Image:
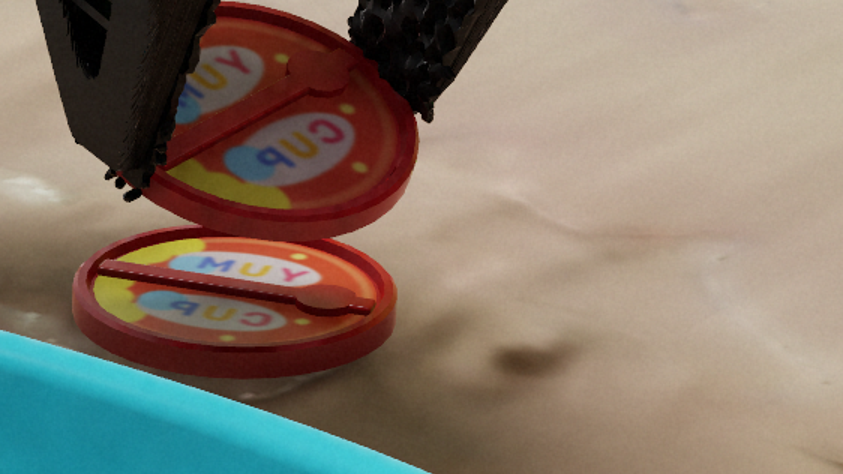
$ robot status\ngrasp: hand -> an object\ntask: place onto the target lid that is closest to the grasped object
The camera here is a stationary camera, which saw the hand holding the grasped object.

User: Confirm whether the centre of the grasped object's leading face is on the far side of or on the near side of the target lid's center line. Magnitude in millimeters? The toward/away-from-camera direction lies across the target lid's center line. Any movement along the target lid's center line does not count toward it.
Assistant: 15.8 mm to the near side
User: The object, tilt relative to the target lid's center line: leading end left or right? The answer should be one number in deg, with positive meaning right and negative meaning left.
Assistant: -11
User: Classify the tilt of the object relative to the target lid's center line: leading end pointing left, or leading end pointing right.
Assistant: Left
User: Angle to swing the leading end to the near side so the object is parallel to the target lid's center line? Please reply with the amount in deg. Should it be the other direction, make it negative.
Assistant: 18
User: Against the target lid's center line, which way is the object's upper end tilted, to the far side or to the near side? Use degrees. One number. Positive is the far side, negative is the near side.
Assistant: -18
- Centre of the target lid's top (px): [235, 282]
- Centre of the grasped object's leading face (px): [248, 127]
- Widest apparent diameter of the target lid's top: 324 px
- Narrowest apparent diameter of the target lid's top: 127 px
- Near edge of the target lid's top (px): [233, 349]
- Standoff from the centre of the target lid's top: 31.6 mm
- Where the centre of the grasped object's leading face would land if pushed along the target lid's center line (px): [241, 324]
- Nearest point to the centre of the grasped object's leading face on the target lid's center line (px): [242, 90]
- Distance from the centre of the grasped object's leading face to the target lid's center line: 15.8 mm
